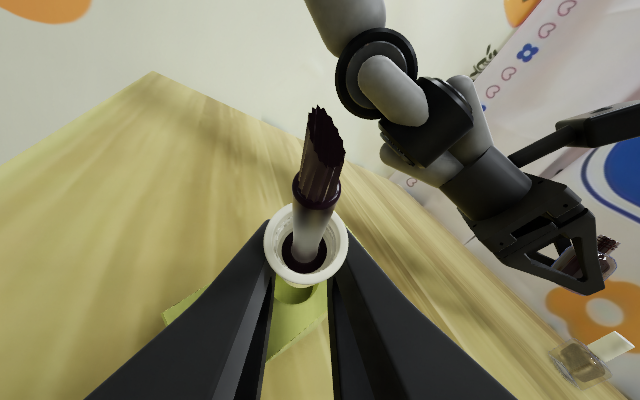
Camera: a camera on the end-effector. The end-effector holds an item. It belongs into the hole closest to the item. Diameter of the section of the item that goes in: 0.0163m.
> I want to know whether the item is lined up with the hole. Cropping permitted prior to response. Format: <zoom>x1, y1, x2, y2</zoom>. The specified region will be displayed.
<zoom>180, 150, 380, 350</zoom>
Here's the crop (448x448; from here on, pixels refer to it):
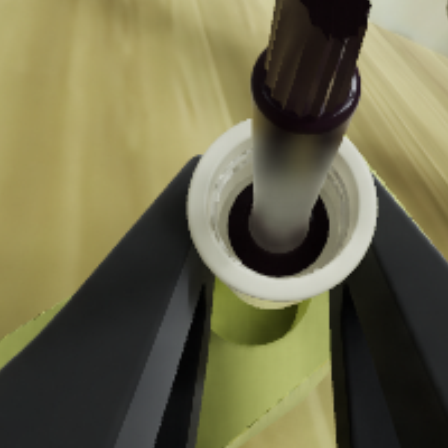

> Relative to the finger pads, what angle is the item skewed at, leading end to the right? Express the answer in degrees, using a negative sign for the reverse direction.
0.3

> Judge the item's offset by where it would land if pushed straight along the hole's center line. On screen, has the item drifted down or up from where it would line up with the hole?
Up

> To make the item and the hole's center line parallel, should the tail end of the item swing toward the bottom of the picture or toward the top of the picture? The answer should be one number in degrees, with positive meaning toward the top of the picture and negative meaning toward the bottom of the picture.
5.8

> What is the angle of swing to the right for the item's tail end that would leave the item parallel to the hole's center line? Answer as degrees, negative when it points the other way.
3.1

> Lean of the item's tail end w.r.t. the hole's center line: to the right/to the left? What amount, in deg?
3.1 deg left

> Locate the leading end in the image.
(271, 257)

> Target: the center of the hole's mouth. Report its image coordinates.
(254, 281)

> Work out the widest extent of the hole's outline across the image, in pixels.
124

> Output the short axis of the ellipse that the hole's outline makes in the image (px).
118

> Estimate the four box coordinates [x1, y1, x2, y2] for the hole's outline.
[193, 223, 312, 345]

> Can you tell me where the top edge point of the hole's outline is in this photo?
(257, 223)

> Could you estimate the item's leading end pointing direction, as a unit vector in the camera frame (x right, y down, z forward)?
[-0.10, 0.38, 0.92]

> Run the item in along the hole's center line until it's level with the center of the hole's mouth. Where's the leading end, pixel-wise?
(268, 267)

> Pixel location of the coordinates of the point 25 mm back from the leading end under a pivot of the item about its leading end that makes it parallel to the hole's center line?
(289, 209)
